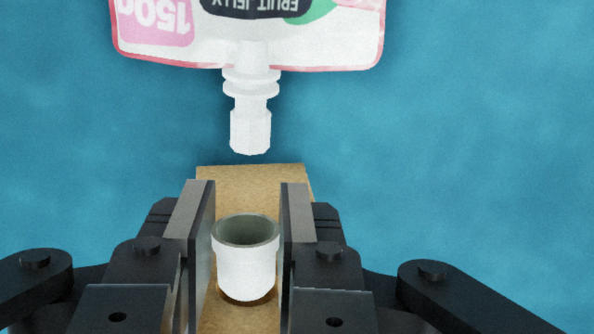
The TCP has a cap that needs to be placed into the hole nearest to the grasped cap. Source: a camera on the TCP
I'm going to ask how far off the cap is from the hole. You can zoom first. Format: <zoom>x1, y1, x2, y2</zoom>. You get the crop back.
<zoom>190, 194, 330, 334</zoom>
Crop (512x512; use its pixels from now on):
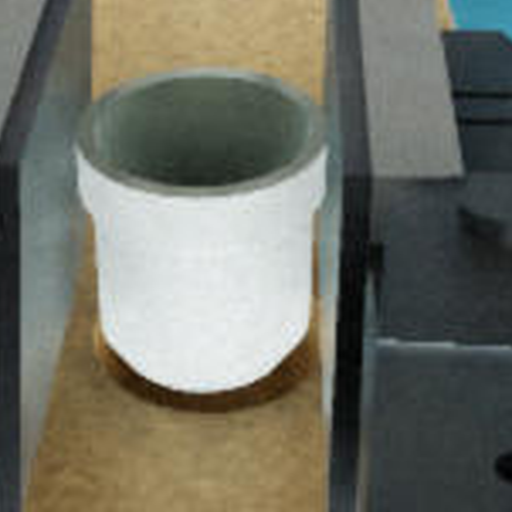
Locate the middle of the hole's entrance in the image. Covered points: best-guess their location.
(211, 331)
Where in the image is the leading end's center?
(205, 338)
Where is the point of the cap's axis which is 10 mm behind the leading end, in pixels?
(204, 216)
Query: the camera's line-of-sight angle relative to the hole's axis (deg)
50
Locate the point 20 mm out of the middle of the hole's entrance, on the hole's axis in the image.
(211, 95)
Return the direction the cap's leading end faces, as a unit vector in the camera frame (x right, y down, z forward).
[-0.03, 0.90, 0.42]
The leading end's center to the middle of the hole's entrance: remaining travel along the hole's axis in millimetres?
1.4 mm
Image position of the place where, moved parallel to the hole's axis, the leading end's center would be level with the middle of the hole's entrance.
(205, 353)
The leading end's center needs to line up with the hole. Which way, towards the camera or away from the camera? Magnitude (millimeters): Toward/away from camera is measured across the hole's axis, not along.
2.3 mm away
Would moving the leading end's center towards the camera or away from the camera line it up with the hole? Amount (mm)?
2.3 mm away
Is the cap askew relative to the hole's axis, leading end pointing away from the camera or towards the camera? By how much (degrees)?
4° towards
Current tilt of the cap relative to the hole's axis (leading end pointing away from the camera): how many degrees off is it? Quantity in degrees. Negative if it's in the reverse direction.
-4
